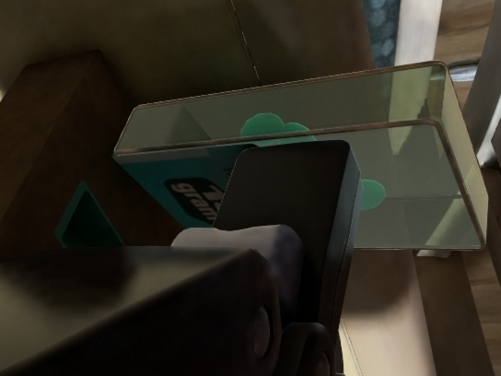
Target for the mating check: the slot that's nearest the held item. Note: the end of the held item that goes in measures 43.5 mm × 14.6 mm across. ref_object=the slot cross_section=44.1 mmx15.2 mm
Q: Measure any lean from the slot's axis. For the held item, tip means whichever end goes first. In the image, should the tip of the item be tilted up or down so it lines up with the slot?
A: down
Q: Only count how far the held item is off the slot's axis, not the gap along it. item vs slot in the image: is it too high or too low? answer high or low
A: high
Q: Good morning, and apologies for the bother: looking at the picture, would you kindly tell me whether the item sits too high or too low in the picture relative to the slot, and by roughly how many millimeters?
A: Too high, by 21.1 mm
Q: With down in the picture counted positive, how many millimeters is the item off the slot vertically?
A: -21.1 mm
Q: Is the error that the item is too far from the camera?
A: Yes
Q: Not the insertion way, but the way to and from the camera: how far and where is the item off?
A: 9.7 mm too far from the camera
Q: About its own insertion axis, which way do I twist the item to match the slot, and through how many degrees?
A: Clockwise, through 10.7 degrees.
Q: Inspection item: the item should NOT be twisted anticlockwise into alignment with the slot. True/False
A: True
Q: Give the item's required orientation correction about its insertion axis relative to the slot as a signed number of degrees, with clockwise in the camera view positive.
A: 10.7°
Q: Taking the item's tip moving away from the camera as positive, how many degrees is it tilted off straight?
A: 12.3°
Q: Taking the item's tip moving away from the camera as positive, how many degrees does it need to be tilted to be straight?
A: -12.3°
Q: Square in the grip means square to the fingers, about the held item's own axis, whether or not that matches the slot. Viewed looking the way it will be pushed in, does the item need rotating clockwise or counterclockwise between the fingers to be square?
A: clockwise
